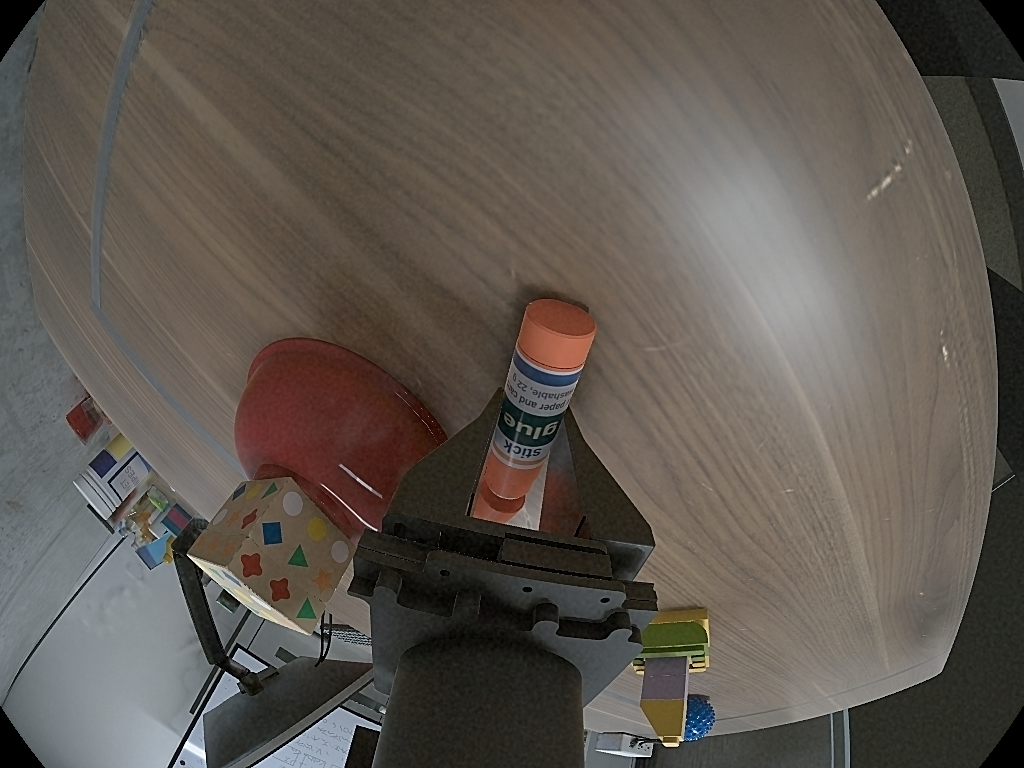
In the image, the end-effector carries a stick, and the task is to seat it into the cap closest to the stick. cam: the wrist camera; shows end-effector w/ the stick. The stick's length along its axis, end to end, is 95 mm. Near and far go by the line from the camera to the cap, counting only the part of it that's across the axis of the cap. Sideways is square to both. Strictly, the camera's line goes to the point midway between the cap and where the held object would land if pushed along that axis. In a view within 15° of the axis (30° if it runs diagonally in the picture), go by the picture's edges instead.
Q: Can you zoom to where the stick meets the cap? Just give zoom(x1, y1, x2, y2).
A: zoom(430, 320, 660, 550)
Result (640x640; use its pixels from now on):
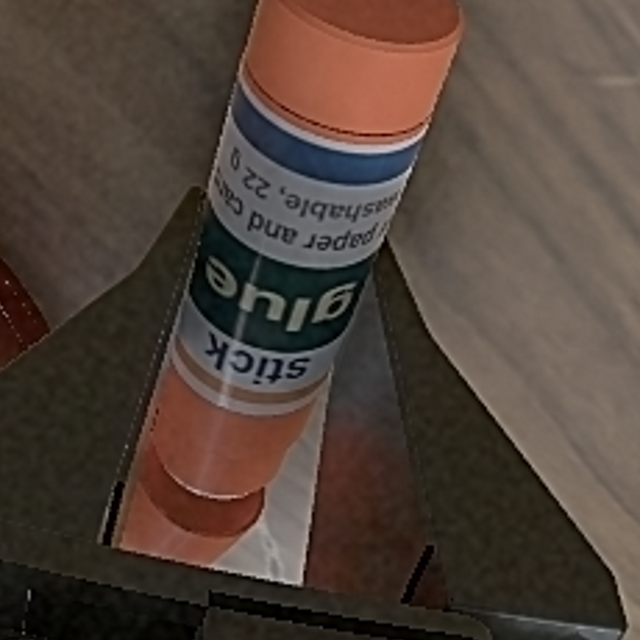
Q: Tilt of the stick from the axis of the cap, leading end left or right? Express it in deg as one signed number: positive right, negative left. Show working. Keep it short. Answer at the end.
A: Leading end at (215, 453)
50 mm back along its center line: (283, 250)
If it were straight, that would be at (365, 286)
The difference has a component of 84.9 px left
At about 6.78 px/mm, that's 84.9 / 6.78 = 12.5 mm
Its rear end leans asin(12.5 / 50) = 14° that way, so its leading end points right
Final answer: +14
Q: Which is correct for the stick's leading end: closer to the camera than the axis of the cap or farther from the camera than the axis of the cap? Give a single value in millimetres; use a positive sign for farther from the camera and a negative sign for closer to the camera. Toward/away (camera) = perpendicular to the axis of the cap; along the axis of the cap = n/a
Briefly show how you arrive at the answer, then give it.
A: Leading end at (215, 453), cap at (202, 474)
Gap along the axis ≈ 4.8 mm
Pushed straight in, it lands at (203, 466)
Its miss has a component of 6.6 px farther from the camera
Scale that way ≈ 4.25 px/mm
Offset = 6.6 / 4.25 = 1.6 mm
Final answer: +1.6
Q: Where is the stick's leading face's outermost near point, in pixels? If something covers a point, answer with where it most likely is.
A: (182, 490)
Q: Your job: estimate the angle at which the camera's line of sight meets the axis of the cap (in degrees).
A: 40
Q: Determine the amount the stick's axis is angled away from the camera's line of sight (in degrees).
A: 39
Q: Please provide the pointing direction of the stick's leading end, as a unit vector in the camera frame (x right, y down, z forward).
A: [-0.21, 0.76, 0.62]
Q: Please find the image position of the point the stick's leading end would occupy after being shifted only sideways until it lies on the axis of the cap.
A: (214, 461)
